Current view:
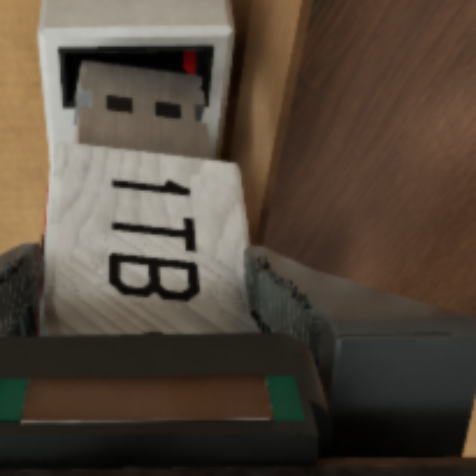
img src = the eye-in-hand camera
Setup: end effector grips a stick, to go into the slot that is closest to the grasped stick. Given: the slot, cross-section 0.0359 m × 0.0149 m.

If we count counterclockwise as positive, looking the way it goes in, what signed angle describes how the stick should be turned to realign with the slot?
10°
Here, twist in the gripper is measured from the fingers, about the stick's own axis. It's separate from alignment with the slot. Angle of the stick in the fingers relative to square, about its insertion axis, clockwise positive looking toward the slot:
+12°
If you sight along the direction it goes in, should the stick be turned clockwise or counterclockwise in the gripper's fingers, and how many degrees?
Counterclockwise, 12 degrees
